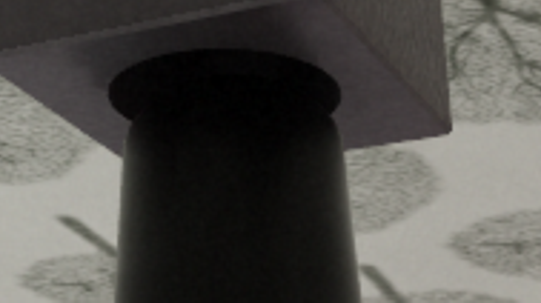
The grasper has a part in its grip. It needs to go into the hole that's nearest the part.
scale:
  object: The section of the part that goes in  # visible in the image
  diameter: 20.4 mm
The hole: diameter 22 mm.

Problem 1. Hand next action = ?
Swing the part's tail end 25° farther from the camera, pivoting on its leading end. Move the part 0.0008 m left. Then push it straight in.
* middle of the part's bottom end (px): [233, 157]
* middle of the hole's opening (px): [224, 97]
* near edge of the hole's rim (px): [224, 48]
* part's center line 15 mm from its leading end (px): [237, 287]
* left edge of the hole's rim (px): [107, 96]
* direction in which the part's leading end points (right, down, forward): [0.01, -0.51, 0.86]
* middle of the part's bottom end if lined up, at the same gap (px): [224, 158]
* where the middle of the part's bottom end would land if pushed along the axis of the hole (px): [233, 96]
